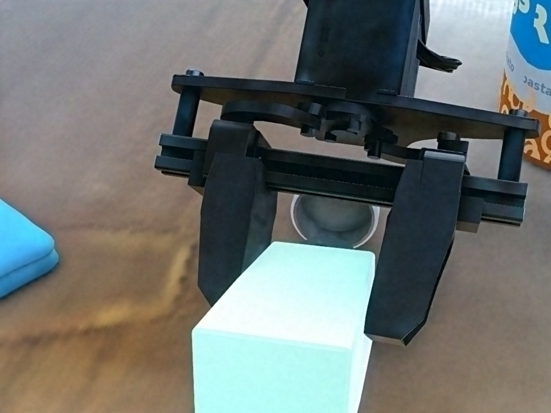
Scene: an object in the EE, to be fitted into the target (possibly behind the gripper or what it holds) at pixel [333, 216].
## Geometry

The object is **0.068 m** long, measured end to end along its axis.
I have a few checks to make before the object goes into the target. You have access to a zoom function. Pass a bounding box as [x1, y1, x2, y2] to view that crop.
[150, 83, 480, 413]
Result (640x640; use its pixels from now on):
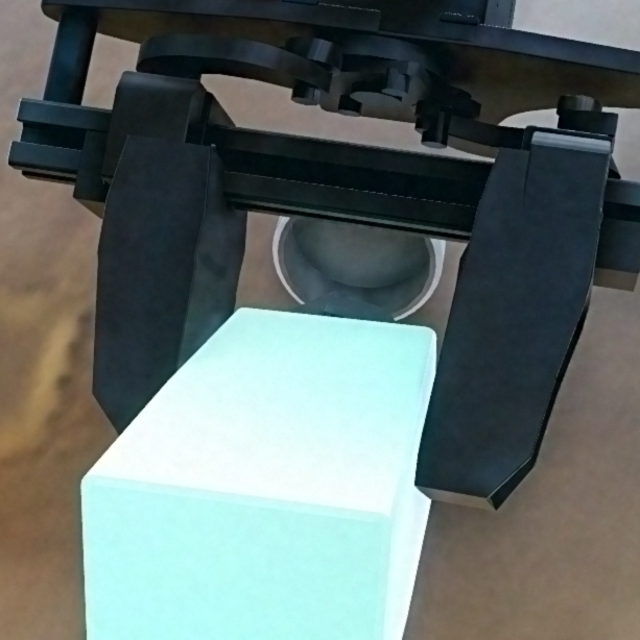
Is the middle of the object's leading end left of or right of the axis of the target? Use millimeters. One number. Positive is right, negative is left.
1
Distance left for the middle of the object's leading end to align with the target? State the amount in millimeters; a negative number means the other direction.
1
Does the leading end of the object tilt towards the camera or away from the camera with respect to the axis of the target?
away
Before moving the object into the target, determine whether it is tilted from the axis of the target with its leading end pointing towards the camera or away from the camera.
away
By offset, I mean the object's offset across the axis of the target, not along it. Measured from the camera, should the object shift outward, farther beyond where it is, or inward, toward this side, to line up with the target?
Inward
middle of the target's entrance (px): [356, 259]
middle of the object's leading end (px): [342, 358]
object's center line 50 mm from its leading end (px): [259, 533]
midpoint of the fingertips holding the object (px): [297, 489]
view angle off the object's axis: 29.1°
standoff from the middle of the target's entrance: 21 mm
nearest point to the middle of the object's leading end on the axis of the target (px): [338, 337]
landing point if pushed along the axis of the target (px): [359, 279]
